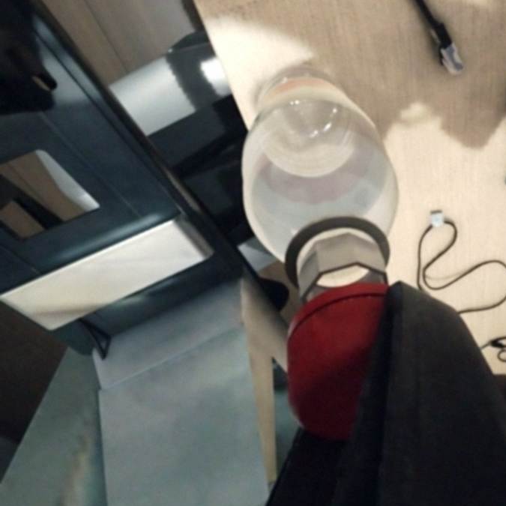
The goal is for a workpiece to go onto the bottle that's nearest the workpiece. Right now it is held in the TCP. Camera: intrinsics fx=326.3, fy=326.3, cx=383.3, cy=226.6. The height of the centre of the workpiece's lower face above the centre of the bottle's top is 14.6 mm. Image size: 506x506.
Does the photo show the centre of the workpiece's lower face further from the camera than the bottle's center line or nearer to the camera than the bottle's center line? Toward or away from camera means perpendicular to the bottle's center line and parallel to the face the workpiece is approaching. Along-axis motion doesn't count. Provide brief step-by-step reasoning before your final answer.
Leading end at (356, 332), bottle at (348, 297)
Gap along the axis ≈ 14.6 mm
Pushed straight on, it lands at (345, 288)
Its miss has a component of 9.9 px nearer to the camera
Scale that way ≈ 2.57 px/mm
Offset = 9.9 / 2.57 = 3.9 mm
=> Nearer

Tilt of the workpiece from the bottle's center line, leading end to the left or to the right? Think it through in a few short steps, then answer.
Leading end at (356, 332)
10 mm back along its center line: (363, 370)
If it were straight, that would be at (365, 370)
The difference has a component of 2.1 px to the left
At about 4.87 px/mm, that's 2.1 / 4.87 = 0.4 mm
Its back end leans asin(0.4 / 10) = 2° that way, so its leading end points to the right
=> Right
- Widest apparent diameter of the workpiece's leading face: 134 px
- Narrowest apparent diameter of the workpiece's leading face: 88 px
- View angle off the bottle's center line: 47°
